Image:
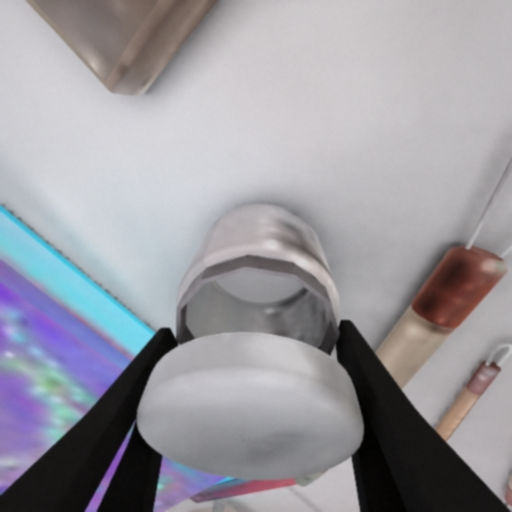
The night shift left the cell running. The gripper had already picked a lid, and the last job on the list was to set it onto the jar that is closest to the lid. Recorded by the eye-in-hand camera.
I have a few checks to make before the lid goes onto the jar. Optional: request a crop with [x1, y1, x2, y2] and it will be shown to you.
[120, 220, 410, 510]
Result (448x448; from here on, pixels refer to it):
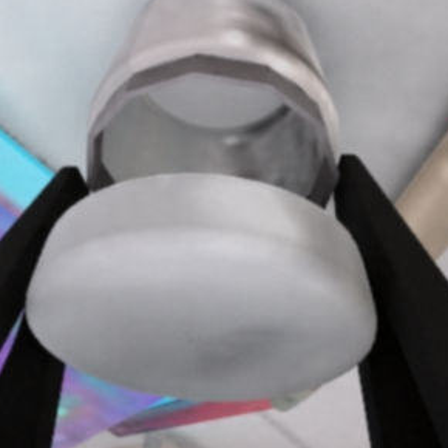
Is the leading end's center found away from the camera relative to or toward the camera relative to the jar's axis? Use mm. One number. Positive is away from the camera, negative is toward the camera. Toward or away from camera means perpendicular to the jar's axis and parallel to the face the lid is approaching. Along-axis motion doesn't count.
11
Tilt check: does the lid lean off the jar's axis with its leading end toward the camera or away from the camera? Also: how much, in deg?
4° toward
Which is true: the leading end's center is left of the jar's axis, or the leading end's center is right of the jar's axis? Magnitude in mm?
0 mm
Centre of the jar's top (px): [209, 180]
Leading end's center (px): [202, 278]
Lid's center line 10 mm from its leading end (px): [198, 335]
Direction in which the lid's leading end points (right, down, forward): [0.04, -0.55, 0.83]
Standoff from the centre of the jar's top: 15 mm
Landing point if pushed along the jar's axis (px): [206, 214]
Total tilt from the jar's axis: 4°
